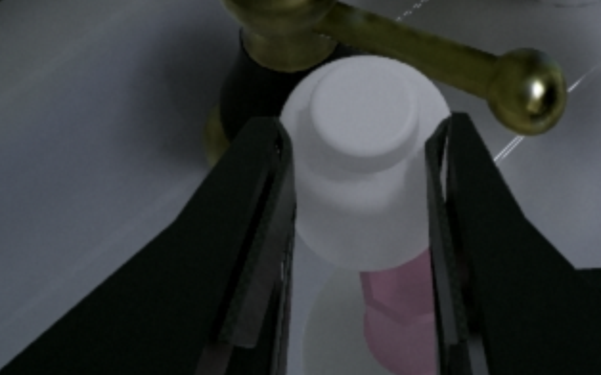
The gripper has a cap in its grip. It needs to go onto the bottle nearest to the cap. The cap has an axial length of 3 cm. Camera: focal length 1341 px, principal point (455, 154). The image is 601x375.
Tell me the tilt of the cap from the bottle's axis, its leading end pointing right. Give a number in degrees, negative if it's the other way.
-3

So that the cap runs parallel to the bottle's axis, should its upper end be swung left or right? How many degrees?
left, 3°

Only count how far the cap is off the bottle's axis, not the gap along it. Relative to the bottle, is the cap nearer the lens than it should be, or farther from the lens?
Farther

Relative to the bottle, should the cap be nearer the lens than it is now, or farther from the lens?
Nearer

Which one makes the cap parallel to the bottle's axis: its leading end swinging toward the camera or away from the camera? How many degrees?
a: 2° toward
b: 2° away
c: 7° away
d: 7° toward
d

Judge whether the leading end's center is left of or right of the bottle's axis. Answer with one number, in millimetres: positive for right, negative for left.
-5.0

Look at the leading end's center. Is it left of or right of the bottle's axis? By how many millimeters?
left, 5.0 mm

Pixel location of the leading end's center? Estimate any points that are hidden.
(369, 195)

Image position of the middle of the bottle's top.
(416, 271)

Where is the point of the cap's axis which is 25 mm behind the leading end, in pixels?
(365, 120)

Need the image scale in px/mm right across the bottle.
6.7

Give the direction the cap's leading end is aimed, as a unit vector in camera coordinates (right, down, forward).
[-0.04, 0.41, 0.91]

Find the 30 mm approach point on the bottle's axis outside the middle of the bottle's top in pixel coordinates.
(402, 171)

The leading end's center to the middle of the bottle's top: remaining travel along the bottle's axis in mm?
10.7 mm

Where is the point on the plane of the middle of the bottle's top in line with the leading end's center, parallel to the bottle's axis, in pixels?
(376, 229)

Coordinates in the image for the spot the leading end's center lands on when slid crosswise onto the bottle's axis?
(412, 238)
